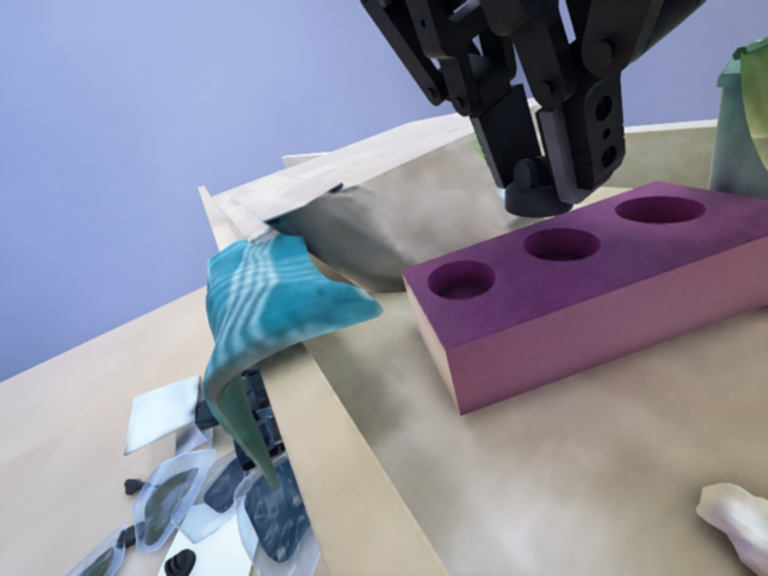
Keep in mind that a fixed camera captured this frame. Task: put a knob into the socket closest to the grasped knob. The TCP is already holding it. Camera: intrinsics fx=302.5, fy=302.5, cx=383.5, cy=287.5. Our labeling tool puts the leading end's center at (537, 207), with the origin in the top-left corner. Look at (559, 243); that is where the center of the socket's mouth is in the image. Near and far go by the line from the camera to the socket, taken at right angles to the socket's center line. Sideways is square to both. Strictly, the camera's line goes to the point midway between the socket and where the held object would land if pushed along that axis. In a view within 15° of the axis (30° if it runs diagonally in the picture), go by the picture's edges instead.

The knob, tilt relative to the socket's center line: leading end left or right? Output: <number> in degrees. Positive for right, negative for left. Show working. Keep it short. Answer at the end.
Leading end at (537, 207)
20 mm back along its center line: (540, 158)
If it were straight, that would be at (536, 159)
The difference has a component of 3.8 px right
At about 2.82 px/mm, that's 3.8 / 2.82 = 1.3 mm
Its upper end leans asin(1.3 / 20) = 4° that way, so its leading end points left
Answer: -4

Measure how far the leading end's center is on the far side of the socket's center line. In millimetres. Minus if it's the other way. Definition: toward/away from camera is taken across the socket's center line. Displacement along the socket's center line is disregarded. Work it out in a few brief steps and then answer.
Leading end at (537, 207), socket at (559, 243)
Gap along the axis ≈ 12.6 mm
Pushed straight in, it lands at (537, 233)
Its miss has a component of 11.4 px away from the camera
Scale that way ≈ 1.05 px/mm
Offset = 11.4 / 1.05 = 10.9 mm
Answer: 10.9

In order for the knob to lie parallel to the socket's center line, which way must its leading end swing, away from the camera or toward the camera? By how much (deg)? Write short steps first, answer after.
Leading end at (537, 207)
20 mm back along its center line: (540, 158)
If it were straight, that would be at (536, 159)
The difference has a component of 0.7 px away from the camera
At about 0.68 px/mm, that's 0.7 / 0.68 = 1.0 mm
Its upper end leans asin(1.0 / 20) = 3° that way, so its leading end points toward the camera
Answer: 3 degrees away

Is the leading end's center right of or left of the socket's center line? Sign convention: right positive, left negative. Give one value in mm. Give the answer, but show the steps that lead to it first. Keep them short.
Leading end at (537, 207), socket at (559, 243)
Gap along the axis ≈ 12.6 mm
Pushed straight in, it lands at (537, 233)
Its miss has a component of 21.7 px left
Scale that way ≈ 2.59 px/mm
Offset = 21.7 / 2.59 = 8.4 mm
Answer: -8.4

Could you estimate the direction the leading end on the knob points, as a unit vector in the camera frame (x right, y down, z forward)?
[0.19, 0.84, 0.50]

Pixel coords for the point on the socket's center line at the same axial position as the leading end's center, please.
(560, 215)
